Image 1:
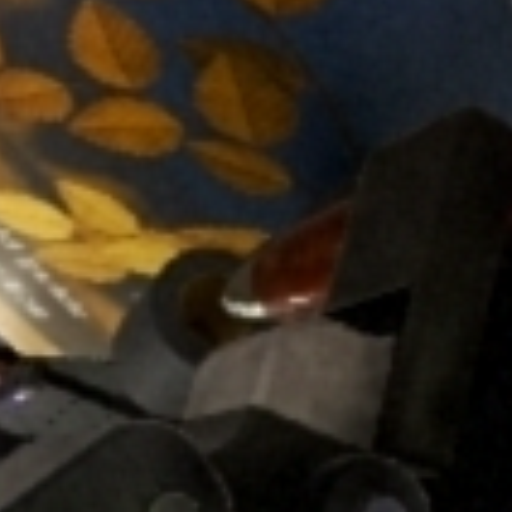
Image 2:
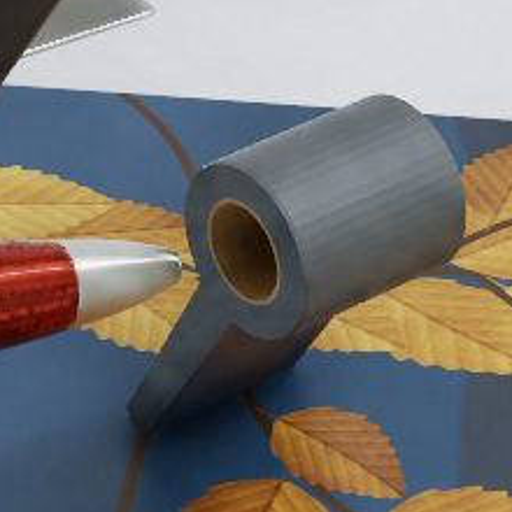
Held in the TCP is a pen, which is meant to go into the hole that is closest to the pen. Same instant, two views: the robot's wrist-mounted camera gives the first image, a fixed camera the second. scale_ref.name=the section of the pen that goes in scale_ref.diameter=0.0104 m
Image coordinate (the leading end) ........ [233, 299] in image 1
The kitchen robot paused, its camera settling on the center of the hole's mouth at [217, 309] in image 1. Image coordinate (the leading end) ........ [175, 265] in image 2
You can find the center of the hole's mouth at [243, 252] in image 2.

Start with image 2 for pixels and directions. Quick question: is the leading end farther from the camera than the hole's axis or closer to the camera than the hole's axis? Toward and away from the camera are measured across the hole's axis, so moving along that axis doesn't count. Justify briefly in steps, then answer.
Image 2: leading end at [175, 265], hole at [243, 252]
Image 1: leading end at [233, 299], hole at [217, 309]
Let g be the gap along the axis, d the offset away from image 2's camera, and s the offset downward in image 2
s ≈ -1.7 mm
In image 2 it looks 7.7 mm out along the axis: 0.84 g + 0.54 d = 7.7
In image 1 it looks 2.7 mm out along the axis: 0.47 g + 0.8 d + 0.36 s = 2.7
Solving: g = 10.5 mm, d = -2.0 mm
Final answer: closer

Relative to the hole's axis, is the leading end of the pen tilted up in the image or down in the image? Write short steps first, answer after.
Leading end at [175, 265]
10 mm back along its center line: [98, 278]
If it were straight, that would be at [105, 296]
The difference has a component of 18.8 px up in the image
At about 8.99 px/mm, that's 18.8 / 8.99 = 2.1 mm
Its tail end leans asin(2.1 / 10) = 12° that way, so its leading end points down in the image
Final answer: down

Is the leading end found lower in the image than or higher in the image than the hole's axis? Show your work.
Leading end at [175, 265], hole at [243, 252]
Gap along the axis ≈ 10.5 mm
Pushed straight in, it lands at [246, 234]
Its miss has a component of 15.0 px up in the image
Scale that way ≈ 8.77 px/mm
Offset = 15.0 / 8.77 = 1.7 mm
Final answer: higher
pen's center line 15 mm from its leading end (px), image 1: [280, 281]
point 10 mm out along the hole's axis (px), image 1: [238, 286]
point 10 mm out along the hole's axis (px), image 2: [175, 282]
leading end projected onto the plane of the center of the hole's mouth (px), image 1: [210, 323]
